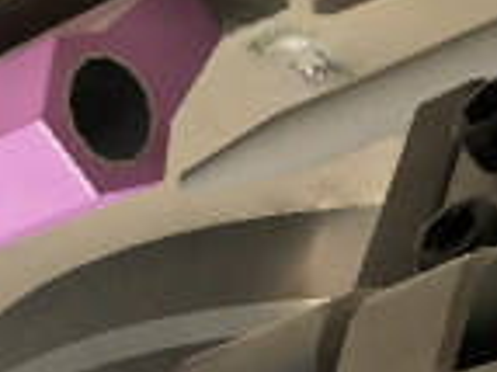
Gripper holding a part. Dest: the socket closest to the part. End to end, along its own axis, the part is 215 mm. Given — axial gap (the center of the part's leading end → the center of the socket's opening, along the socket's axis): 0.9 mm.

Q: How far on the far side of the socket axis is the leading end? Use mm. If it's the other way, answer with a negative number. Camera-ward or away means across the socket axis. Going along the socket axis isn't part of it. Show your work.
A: Leading end at [187, 184], socket at [110, 108]
Gap along the axis ≈ 0.9 mm
Pushed straight in, it lands at [180, 187]
Its miss has a component of 36.5 px further from the camera
Scale that way ≈ 7.41 px/mm
Offset = 36.5 / 7.41 = 4.9 mm
So: 4.9
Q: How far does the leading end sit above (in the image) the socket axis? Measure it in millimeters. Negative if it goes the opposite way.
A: -9.4
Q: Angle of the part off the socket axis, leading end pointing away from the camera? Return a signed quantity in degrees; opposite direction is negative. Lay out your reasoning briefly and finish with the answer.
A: If it were straight, the part would be seen about 47° from end-on
It's seen about 45° from end-on
Its back end leans 47 - 45 = 2° nearer to the camera, so its leading end points further from the camera
So: 2
